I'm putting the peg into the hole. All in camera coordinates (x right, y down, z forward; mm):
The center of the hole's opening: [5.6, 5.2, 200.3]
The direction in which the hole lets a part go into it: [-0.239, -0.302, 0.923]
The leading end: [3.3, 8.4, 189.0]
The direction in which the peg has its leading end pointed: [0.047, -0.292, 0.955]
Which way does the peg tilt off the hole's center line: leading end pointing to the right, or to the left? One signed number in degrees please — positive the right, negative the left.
16
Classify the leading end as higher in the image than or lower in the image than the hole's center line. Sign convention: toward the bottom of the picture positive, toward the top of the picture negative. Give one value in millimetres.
0
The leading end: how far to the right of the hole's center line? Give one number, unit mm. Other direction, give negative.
-5
